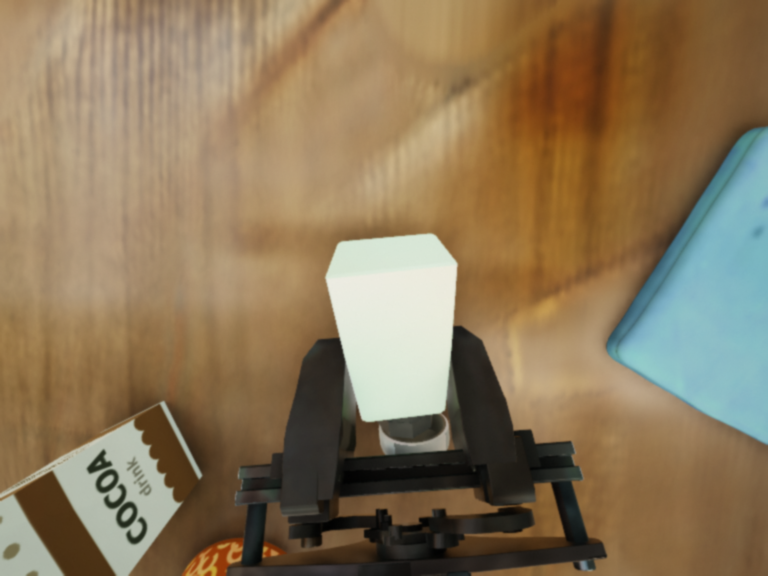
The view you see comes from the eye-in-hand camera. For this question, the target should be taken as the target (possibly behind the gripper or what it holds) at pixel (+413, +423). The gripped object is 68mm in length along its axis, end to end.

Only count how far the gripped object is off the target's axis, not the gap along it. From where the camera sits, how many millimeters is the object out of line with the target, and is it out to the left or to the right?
3.0 mm, to the left

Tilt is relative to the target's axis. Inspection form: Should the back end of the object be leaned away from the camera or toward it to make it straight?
The back end should be leaned 15° away from the camera.

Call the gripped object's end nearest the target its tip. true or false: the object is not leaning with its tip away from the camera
false
